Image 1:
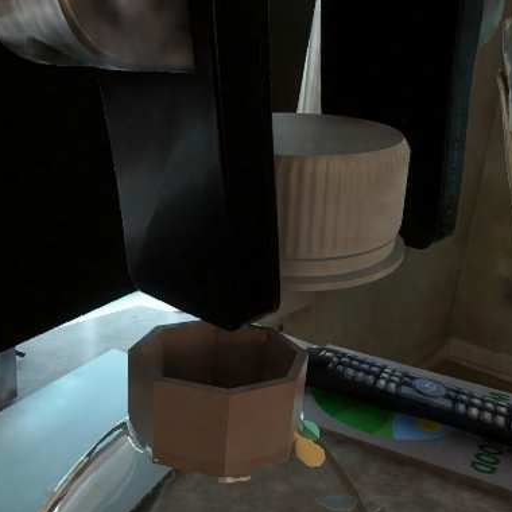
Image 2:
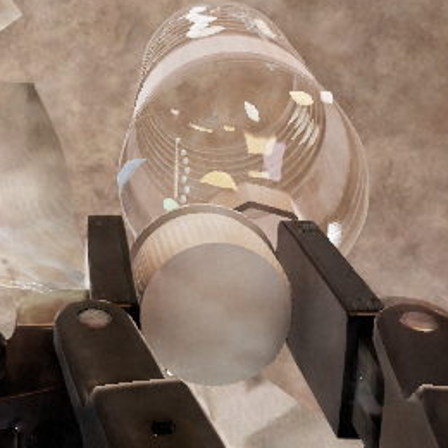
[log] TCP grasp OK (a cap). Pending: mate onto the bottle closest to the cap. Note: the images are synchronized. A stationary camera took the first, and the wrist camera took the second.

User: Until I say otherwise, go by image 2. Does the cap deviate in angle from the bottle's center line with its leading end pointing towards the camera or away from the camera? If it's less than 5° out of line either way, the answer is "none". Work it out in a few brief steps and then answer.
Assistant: Leading end at (200, 278)
10 mm back along its center line: (210, 301)
If it were straight, that would be at (201, 303)
The difference has a component of 1.1 px towards the camera
At about 5.16 px/mm, that's 1.1 / 5.16 = 0.2 mm
Its back end leans asin(0.2 / 10) = 1° that way, so its leading end points away from the camera
Final answer: none

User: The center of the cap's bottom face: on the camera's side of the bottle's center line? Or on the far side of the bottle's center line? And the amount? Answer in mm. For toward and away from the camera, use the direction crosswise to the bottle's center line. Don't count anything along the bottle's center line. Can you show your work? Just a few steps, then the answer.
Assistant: Image 2: leading end at (200, 278), bottle at (256, 256)
Image 1: leading end at (293, 245), bottle at (221, 351)
Let g be the gap along the axis, d the offset away from image 2's camera, and s the offset to the right in image 2
s ≈ -11.6 mm
In image 2 it looks 2.5 mm out along the axis: 0.41 g + 0.91 d + 0.07 s = 2.5
In image 1 it looks 15.5 mm out along the axis: 0.91 g + 0.26 d - 0.33 s = 15.5
Solving: g = 13.5 mm, d = -2.5 mm
Final answer: 2.5 mm to the camera's side

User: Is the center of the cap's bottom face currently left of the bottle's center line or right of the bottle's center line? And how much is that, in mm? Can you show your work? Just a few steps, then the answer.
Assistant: Leading end at (200, 278), bottle at (256, 256)
Gap along the axis ≈ 13.6 mm
Pushed straight on, it lands at (199, 250)
Its miss has a component of 56.4 px left
Scale that way ≈ 4.85 px/mm
Offset = 56.4 / 4.85 = 11.6 mm
Final answer: 11.6 mm left
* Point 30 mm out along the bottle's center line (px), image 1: (236, 118)
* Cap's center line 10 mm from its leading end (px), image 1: (296, 174)
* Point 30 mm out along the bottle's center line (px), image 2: (272, 329)
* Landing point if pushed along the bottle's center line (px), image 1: (283, 333)
